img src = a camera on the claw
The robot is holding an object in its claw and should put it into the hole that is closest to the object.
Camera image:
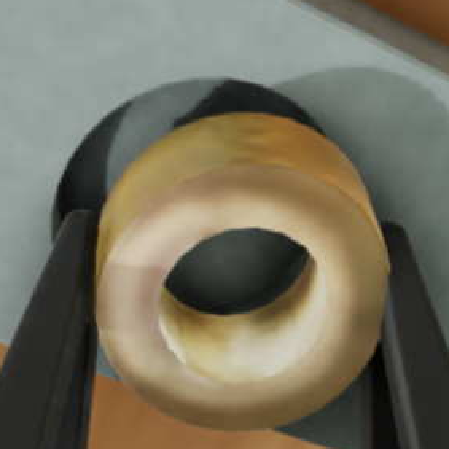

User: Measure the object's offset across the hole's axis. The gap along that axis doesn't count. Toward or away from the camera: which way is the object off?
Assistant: Away from the camera
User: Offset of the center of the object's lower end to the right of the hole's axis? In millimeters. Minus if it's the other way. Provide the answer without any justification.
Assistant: 4.9
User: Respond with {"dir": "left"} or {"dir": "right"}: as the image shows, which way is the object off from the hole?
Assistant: {"dir": "right"}
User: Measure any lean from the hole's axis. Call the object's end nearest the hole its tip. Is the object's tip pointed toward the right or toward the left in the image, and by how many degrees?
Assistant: Toward the right, 4°
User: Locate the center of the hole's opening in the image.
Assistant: (198, 222)
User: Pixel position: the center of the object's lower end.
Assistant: (232, 247)
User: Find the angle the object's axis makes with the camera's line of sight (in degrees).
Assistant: 30 degrees
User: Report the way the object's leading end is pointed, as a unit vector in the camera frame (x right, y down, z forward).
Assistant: [-0.04, -0.49, 0.87]
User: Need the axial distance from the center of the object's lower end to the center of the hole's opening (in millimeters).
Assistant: 3.4 mm
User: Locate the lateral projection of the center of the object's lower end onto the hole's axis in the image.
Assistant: (199, 233)
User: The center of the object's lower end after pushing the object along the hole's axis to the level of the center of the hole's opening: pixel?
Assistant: (230, 237)
